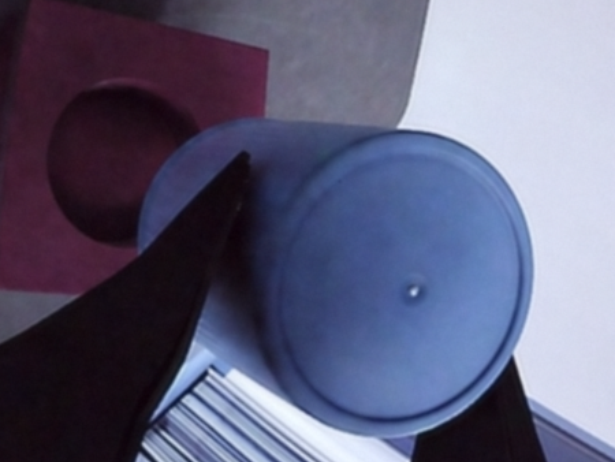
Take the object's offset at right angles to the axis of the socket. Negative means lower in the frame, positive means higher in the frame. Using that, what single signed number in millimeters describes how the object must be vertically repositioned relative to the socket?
+31 mm
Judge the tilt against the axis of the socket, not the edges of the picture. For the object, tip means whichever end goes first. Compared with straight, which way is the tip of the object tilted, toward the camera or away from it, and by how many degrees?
Away from the camera, 17°
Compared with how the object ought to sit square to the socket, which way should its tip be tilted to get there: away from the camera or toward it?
Toward it
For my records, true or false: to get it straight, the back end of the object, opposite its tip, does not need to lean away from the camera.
False
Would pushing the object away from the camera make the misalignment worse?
Yes
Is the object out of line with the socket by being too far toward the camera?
No
